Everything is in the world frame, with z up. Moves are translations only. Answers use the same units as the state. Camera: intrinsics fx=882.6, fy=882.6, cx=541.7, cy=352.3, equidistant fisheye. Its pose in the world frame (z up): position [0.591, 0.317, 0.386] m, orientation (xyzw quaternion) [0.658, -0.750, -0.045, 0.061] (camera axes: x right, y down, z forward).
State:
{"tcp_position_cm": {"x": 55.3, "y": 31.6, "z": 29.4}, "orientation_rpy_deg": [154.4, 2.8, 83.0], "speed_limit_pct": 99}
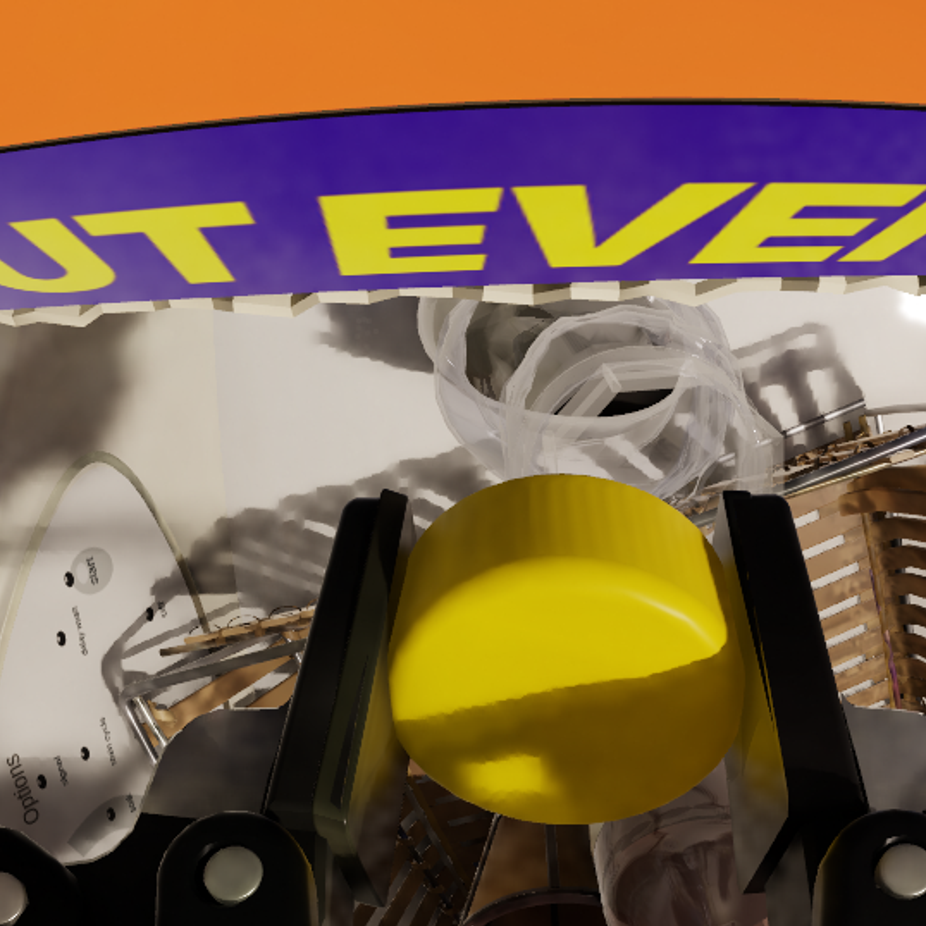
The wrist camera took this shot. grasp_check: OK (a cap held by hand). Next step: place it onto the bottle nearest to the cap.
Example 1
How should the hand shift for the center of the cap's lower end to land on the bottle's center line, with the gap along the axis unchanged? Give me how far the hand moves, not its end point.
{"x": 0.8, "y": -1.4, "z": 0.0}
